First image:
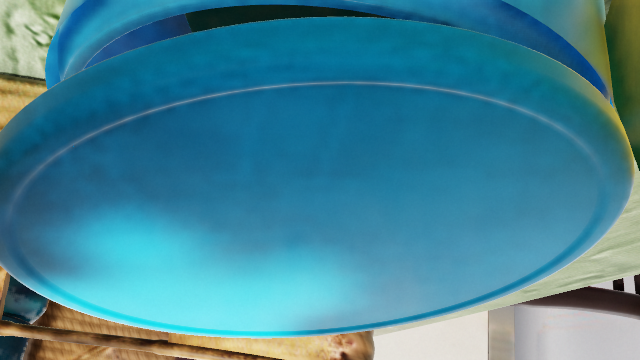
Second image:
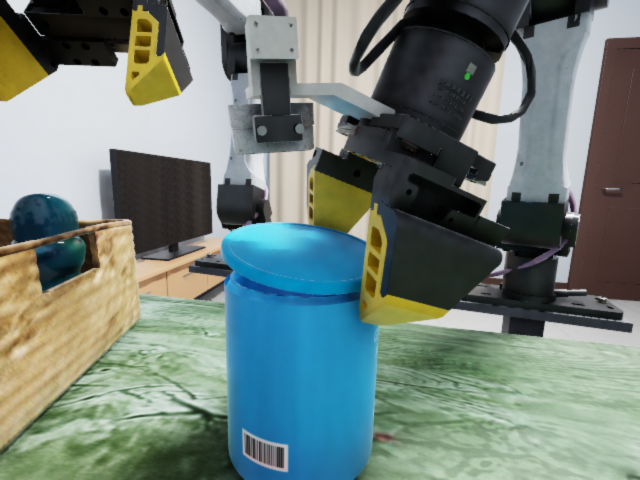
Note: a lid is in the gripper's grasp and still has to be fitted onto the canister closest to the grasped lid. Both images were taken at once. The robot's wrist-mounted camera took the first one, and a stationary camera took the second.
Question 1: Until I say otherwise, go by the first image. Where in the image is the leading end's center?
[310, 227]
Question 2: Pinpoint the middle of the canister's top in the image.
[321, 168]
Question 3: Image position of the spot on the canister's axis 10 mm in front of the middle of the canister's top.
[314, 220]
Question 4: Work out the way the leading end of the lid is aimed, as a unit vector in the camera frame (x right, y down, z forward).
[-0.07, -0.87, 0.49]
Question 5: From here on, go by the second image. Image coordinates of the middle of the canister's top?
[304, 272]
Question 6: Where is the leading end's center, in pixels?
[305, 254]
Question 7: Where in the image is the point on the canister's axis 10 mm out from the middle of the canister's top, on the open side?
[304, 257]
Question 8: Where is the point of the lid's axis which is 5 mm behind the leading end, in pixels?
[306, 247]
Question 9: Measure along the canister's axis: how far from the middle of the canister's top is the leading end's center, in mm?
11.6 mm
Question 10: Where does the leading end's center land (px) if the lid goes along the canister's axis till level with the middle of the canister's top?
[304, 272]
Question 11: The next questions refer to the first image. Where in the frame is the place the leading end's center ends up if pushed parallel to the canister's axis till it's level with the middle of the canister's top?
[318, 166]
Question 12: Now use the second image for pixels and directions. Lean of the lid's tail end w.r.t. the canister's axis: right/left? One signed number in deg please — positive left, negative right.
-7
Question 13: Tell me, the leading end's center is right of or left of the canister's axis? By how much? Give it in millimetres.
right, 0.4 mm
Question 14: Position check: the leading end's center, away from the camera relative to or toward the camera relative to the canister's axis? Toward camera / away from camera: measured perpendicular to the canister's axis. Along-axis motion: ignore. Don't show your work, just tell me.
away
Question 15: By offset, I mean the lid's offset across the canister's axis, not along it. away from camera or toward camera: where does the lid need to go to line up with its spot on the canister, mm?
toward camera, 0.6 mm
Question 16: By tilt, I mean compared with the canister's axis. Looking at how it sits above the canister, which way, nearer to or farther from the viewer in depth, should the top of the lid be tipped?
Away from the viewer
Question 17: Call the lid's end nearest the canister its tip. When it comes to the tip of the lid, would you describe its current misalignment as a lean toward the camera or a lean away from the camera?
Away
